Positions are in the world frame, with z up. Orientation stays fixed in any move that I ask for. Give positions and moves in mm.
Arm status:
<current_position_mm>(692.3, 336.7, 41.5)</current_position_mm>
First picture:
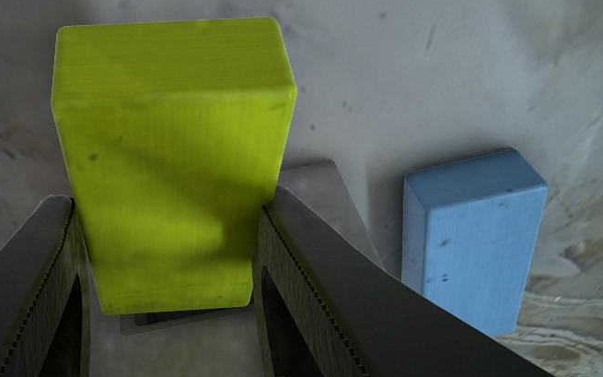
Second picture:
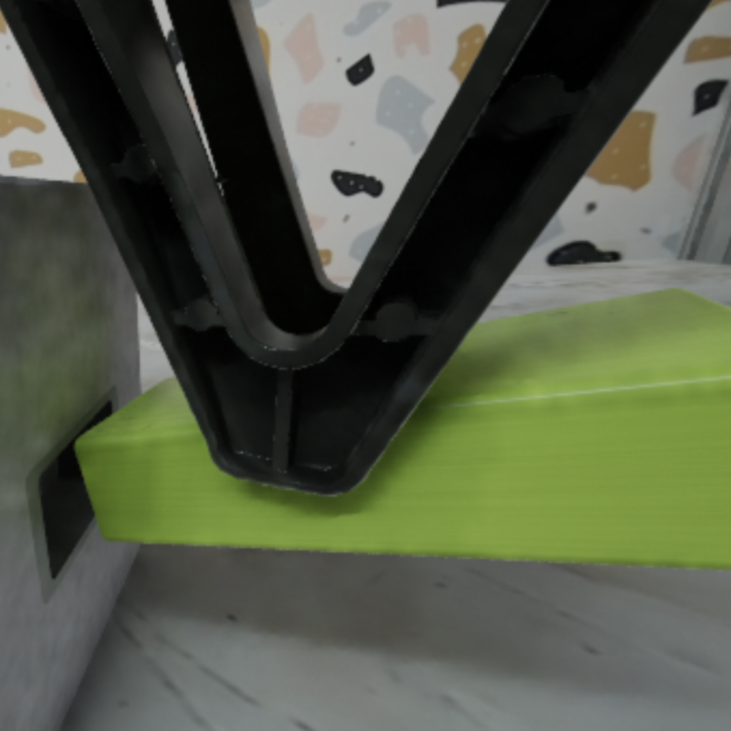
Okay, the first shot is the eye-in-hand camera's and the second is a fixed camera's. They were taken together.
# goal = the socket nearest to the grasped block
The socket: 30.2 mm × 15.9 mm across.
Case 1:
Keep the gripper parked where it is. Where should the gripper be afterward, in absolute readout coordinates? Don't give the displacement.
(692.3, 336.7, 41.5)
